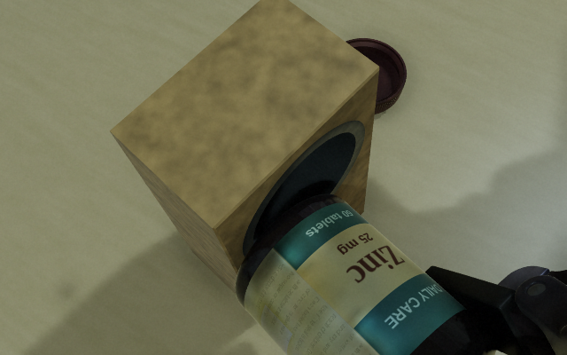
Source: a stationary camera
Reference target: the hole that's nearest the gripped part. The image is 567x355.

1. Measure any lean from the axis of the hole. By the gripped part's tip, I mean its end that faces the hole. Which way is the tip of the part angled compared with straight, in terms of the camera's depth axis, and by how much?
Away from the camera, 7.7°
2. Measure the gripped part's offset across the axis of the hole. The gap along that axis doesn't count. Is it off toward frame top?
No
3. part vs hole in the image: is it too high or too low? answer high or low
low
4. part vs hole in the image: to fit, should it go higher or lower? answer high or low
high
